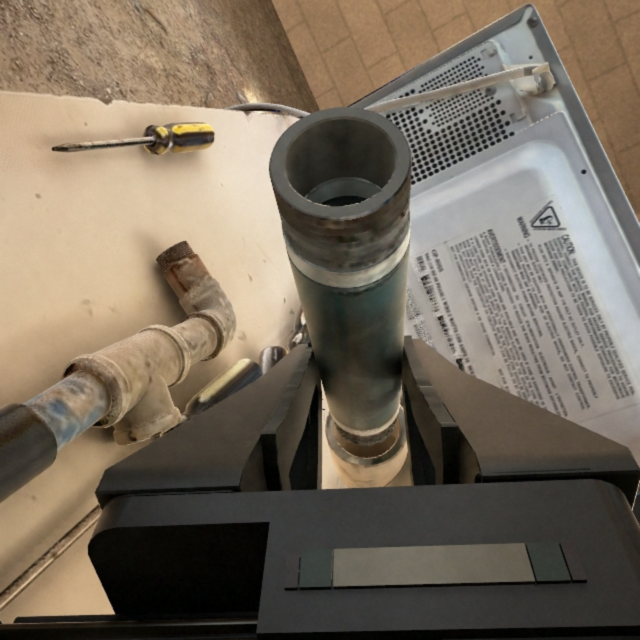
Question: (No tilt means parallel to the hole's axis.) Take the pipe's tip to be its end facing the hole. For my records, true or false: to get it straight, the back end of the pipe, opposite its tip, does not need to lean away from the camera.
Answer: False
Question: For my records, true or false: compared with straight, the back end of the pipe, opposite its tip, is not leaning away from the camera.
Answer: True
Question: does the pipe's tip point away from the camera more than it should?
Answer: yes
